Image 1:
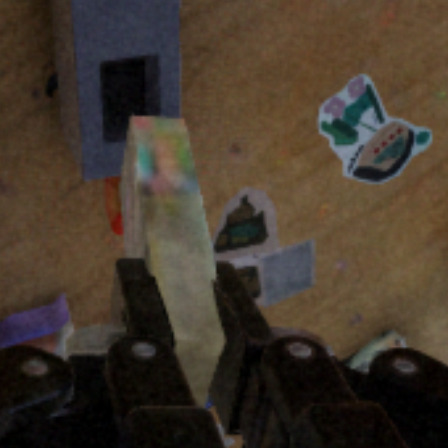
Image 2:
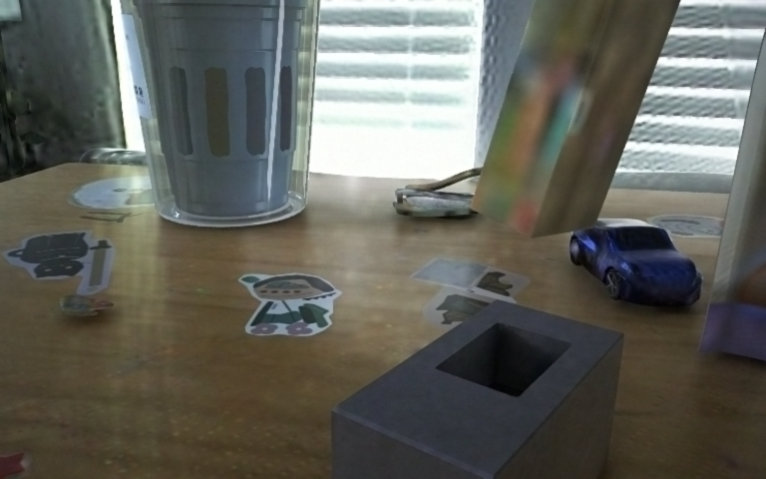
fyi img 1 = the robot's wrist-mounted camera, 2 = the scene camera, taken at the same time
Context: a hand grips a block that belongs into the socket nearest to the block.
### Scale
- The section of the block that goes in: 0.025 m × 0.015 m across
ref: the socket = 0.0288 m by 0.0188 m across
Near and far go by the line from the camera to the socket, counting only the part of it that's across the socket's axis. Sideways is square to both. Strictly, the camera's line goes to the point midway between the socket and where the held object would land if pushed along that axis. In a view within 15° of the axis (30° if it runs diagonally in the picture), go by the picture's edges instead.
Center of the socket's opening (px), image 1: (131, 99)
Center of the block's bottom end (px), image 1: (150, 153)
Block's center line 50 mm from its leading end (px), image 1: (171, 287)
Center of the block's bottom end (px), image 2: (533, 219)
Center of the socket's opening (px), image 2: (506, 355)
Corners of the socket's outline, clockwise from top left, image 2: (433, 368), (497, 322), (573, 343), (517, 397)
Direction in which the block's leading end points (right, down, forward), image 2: [-0.24, 0.91, 0.33]
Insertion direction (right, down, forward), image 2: [-0.01, 0.95, 0.30]
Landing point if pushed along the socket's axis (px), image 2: (521, 358)
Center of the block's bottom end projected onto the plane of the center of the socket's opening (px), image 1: (121, 103)
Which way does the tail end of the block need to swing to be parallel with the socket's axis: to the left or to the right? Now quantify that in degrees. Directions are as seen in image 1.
Right, 13°
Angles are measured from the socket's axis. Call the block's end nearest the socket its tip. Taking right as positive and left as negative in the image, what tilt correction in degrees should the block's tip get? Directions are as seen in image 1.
-13°
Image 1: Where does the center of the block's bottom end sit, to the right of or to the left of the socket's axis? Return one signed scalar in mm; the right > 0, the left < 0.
-3
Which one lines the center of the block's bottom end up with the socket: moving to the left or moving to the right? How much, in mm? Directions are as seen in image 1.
Right, 3 mm
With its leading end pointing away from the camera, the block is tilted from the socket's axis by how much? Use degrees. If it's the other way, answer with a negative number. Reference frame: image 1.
0
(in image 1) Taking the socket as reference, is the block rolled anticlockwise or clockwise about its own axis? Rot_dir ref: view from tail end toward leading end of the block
Clockwise
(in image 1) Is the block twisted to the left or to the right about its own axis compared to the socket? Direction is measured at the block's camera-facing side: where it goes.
Right
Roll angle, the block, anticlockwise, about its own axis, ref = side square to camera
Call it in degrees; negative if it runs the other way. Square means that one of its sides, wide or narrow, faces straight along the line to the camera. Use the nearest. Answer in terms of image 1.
-15
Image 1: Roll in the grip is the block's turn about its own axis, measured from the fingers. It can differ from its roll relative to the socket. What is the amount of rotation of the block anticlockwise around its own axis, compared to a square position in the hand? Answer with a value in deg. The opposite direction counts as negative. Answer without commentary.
0
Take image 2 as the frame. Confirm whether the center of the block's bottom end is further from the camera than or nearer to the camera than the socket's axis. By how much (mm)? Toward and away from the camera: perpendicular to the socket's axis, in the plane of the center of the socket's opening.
Nearer, 1 mm
